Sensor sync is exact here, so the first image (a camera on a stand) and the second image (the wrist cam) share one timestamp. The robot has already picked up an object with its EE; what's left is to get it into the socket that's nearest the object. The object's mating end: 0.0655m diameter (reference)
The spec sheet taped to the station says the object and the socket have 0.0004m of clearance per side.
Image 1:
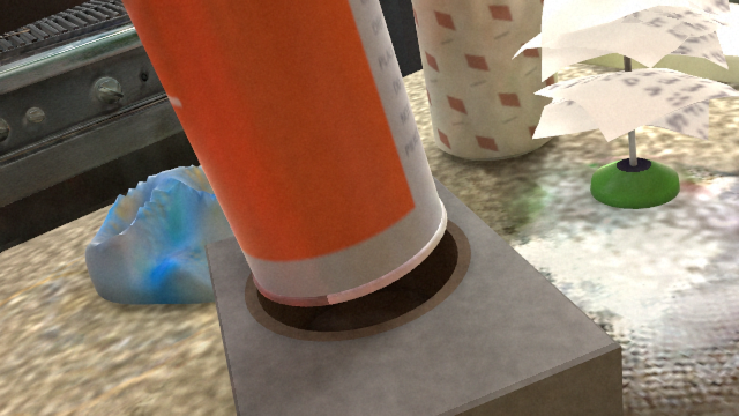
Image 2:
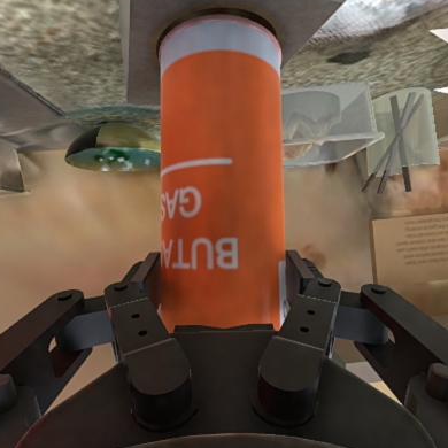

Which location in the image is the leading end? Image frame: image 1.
(349, 243)

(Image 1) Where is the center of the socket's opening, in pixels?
(356, 264)

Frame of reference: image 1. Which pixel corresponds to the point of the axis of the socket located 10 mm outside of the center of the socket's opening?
(349, 238)

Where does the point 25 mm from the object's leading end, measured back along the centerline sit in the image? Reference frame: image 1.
(323, 176)

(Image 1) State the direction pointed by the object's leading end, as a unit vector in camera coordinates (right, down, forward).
[0.31, 0.84, 0.44]

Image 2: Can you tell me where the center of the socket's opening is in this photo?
(217, 53)

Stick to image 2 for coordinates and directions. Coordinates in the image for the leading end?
(220, 61)

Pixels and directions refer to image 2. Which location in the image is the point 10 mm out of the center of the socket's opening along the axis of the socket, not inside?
(219, 71)

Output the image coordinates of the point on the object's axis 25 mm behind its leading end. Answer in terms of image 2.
(221, 106)

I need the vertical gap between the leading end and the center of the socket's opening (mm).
6.5

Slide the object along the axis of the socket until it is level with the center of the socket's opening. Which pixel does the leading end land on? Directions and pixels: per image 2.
(219, 49)

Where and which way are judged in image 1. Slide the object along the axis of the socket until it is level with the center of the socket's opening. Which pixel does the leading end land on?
(353, 259)

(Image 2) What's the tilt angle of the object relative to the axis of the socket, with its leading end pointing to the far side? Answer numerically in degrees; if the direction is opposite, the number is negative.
5

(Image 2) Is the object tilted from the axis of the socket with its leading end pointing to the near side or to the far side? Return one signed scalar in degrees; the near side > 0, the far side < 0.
-5

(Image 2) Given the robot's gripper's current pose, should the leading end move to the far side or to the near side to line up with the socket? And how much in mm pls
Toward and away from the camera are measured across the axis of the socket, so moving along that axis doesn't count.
2.8 mm to the far side

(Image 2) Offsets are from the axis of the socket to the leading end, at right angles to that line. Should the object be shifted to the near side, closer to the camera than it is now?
No

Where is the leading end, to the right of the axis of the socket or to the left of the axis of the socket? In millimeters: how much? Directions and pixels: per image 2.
1.2 mm right

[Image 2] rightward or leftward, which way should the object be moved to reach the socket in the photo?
leftward

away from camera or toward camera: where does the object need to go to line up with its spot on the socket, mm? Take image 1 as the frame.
toward camera, 3.0 mm

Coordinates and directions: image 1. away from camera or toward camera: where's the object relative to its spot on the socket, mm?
away from camera, 3.0 mm
